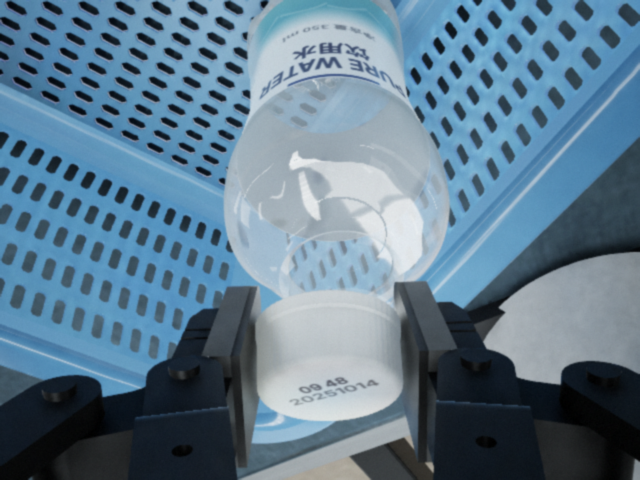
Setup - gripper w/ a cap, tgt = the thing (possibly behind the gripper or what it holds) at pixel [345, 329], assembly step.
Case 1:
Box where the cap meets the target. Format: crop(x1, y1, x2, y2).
crop(110, 150, 390, 430)
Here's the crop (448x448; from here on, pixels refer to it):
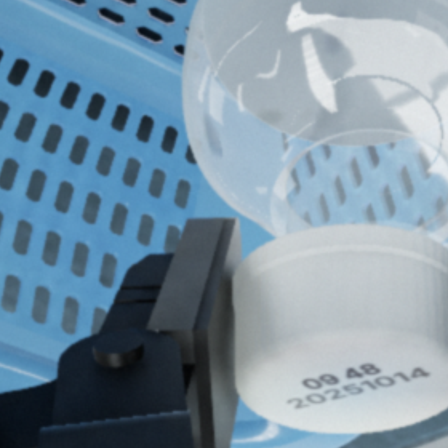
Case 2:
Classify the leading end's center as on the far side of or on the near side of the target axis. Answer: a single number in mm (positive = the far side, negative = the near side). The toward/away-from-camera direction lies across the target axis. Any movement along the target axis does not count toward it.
-7
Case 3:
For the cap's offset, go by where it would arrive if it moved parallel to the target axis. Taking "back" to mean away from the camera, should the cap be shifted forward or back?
back
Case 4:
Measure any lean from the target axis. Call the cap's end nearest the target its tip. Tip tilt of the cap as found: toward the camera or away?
As found, the tip is tilted 15° toward the camera.
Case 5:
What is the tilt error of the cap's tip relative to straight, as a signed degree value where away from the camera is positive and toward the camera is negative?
-15°
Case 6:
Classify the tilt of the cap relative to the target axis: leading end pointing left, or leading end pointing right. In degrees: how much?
1° right
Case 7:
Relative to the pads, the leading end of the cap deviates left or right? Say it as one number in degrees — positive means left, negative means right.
0
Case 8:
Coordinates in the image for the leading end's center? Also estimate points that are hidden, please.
[348, 285]
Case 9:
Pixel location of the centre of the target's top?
[376, 286]
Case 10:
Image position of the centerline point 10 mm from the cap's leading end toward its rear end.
[351, 354]
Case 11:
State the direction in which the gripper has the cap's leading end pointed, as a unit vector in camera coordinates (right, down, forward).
[-0.03, -0.81, 0.59]
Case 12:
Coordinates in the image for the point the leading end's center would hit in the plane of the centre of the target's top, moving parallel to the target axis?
[346, 254]
